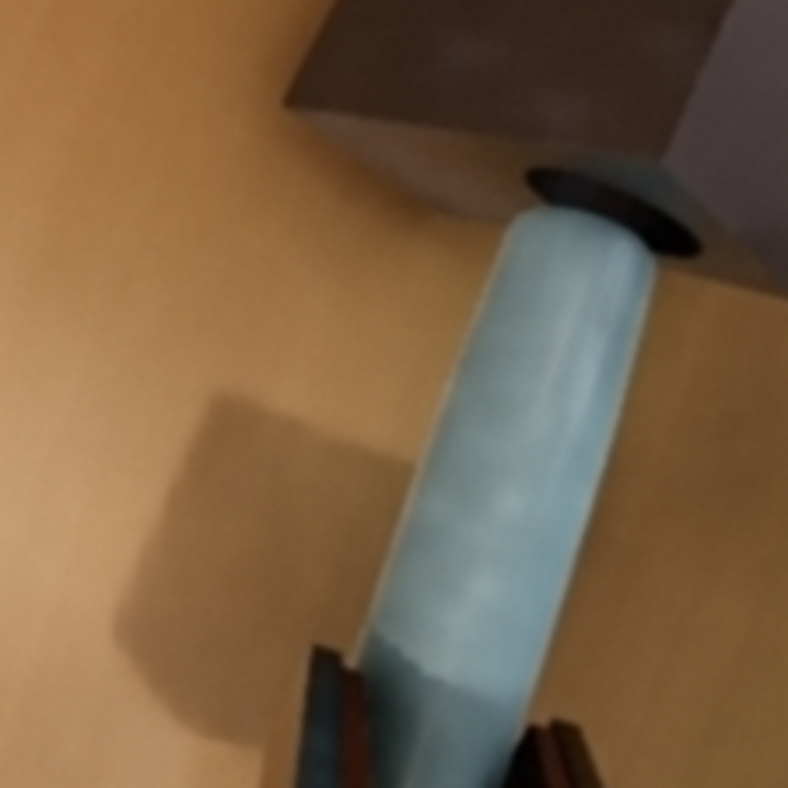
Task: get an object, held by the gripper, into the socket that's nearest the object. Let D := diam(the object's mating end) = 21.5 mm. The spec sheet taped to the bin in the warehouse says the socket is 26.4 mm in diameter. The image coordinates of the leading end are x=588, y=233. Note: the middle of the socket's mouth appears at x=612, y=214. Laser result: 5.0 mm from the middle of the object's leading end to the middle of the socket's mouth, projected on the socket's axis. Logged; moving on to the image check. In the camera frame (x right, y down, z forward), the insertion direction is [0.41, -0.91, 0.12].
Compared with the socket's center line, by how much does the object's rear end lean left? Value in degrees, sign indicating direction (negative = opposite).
-6

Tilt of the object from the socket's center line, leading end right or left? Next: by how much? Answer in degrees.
left, 6°

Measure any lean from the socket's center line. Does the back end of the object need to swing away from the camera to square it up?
Yes

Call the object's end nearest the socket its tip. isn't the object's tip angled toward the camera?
no

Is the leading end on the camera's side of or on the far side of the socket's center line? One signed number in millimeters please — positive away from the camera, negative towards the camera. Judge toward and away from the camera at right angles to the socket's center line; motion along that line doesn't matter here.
-5.1

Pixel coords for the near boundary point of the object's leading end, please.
x=597, y=209

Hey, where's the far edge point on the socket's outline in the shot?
x=602, y=234

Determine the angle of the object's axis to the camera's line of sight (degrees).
71°

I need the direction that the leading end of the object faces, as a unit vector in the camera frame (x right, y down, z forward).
[0.30, -0.92, 0.24]

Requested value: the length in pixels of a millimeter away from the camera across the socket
1.8

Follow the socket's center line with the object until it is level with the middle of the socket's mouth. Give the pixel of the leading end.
x=603, y=199

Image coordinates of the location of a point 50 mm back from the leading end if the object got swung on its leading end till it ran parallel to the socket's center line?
x=429, y=587
